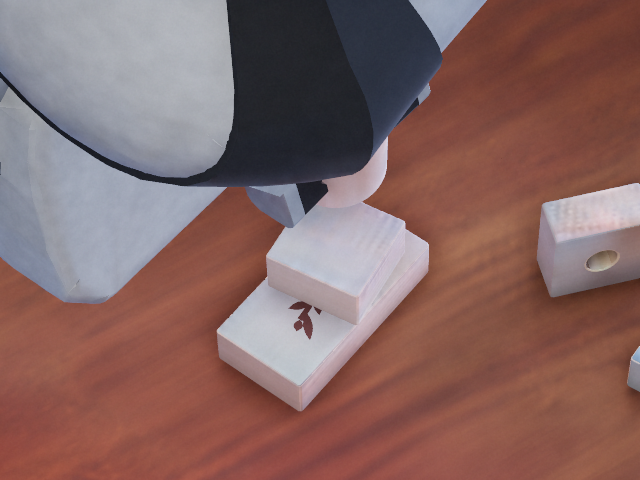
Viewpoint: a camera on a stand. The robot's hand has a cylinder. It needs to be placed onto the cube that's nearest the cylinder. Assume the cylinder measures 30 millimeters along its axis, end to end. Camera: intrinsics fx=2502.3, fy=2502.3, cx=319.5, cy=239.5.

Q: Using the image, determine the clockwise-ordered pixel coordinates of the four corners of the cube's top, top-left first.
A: (314, 180), (407, 220), (357, 298), (263, 256)
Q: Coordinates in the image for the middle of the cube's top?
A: (335, 238)
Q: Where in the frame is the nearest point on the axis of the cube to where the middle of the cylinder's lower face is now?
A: (335, 209)
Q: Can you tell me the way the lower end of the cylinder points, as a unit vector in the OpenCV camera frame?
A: [0.01, 0.46, 0.89]
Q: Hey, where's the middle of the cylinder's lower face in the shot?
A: (335, 163)
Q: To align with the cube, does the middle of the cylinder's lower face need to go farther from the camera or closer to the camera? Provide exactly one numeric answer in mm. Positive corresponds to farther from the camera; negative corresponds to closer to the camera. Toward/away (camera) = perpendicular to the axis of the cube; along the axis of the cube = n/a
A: -16
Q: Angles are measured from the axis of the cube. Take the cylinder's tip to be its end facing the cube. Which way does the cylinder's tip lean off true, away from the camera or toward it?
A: Away
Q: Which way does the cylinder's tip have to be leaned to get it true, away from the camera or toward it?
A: Toward
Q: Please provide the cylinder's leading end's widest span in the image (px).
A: 103 px
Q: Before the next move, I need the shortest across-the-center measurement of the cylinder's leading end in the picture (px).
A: 89 px
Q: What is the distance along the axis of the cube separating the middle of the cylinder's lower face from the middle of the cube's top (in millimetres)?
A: 14 mm
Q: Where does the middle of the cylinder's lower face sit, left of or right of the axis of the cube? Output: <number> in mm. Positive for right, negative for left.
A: 0
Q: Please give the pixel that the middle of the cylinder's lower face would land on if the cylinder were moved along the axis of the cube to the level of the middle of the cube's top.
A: (336, 192)
